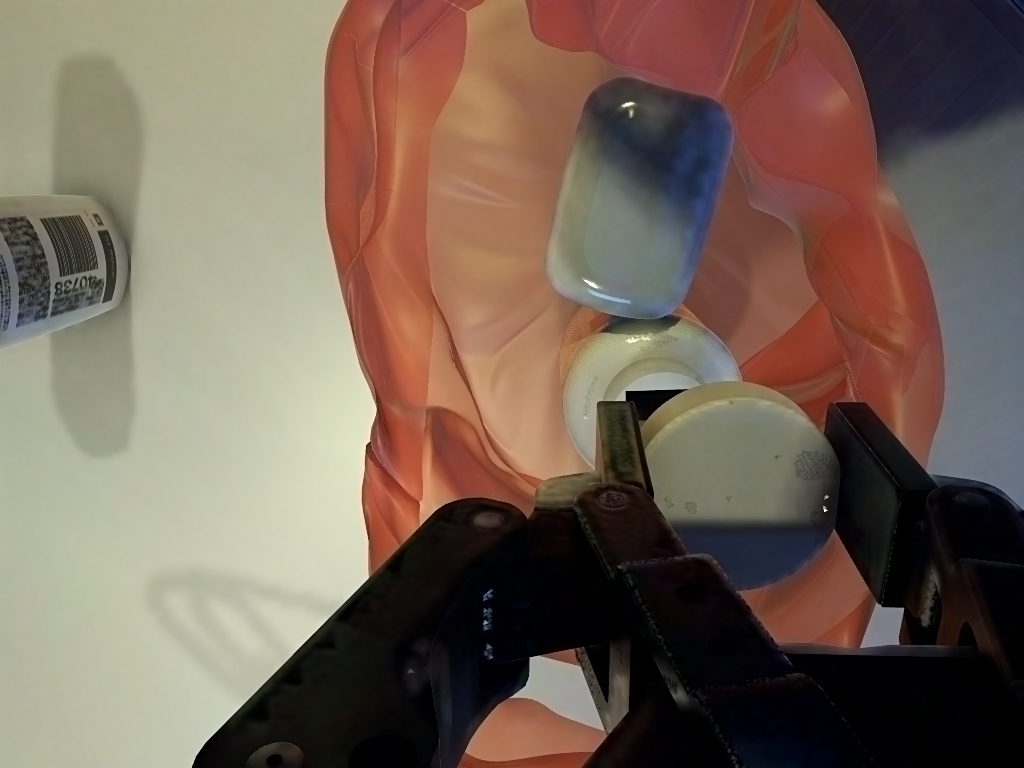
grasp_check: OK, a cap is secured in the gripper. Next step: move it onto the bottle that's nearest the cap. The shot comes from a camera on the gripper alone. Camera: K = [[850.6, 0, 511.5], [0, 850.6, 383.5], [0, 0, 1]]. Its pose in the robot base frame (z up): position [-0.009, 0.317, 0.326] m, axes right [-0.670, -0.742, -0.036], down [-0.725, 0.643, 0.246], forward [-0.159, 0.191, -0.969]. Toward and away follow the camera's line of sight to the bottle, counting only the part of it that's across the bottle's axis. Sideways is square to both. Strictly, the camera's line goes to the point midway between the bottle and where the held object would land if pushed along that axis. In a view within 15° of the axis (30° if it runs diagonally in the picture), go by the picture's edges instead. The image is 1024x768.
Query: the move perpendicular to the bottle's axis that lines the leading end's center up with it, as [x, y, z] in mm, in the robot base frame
[-6.6, 9.0, 0.0]
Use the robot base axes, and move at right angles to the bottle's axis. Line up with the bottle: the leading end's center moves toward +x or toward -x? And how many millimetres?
7 mm -x
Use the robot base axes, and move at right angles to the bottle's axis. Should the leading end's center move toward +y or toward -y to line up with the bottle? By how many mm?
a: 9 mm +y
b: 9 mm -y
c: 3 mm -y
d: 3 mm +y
a
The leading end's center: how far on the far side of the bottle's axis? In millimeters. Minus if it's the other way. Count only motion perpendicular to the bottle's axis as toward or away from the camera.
-9
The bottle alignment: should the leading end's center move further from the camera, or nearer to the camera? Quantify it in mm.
9 mm further
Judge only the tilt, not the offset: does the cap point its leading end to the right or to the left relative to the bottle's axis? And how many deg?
1° right
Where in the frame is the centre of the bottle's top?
(663, 425)
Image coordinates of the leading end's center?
(725, 476)
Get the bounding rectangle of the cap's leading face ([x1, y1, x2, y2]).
[625, 380, 825, 565]
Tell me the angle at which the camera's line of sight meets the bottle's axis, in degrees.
19
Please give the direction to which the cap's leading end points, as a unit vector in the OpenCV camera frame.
[0.05, -0.28, 0.96]
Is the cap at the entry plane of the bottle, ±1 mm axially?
no
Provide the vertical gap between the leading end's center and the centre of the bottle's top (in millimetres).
69
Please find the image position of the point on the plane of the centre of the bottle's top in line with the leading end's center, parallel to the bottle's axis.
(673, 388)
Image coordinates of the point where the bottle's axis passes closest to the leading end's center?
(710, 526)
